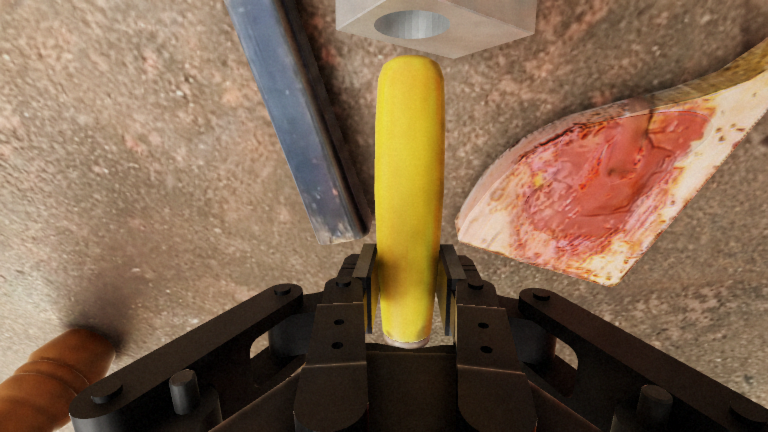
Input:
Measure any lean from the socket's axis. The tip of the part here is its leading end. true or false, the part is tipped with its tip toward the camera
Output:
true
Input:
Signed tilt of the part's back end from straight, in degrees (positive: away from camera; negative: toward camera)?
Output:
+3°
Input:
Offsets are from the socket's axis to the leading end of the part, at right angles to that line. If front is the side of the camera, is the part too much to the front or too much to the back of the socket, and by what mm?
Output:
Too much to the front, 2 mm.
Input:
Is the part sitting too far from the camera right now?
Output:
No
